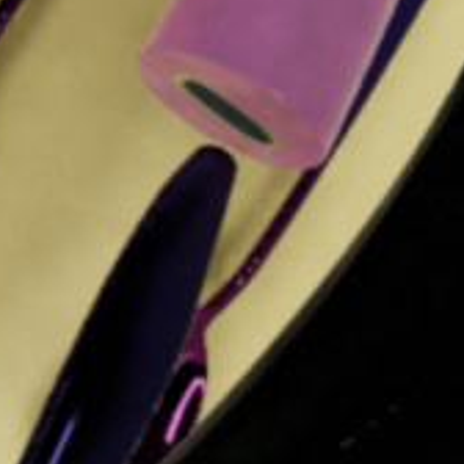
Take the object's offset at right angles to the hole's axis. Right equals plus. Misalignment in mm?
1.8 mm

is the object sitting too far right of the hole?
yes

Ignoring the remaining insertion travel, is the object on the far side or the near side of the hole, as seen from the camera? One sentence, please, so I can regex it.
It is on the near side.

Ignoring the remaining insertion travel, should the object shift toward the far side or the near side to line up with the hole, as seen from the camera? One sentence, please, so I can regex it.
It should shift toward the far side.

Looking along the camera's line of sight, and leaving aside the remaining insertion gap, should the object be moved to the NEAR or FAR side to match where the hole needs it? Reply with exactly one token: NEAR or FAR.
FAR

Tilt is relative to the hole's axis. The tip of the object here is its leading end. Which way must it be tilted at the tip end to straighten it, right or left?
right

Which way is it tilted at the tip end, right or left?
left
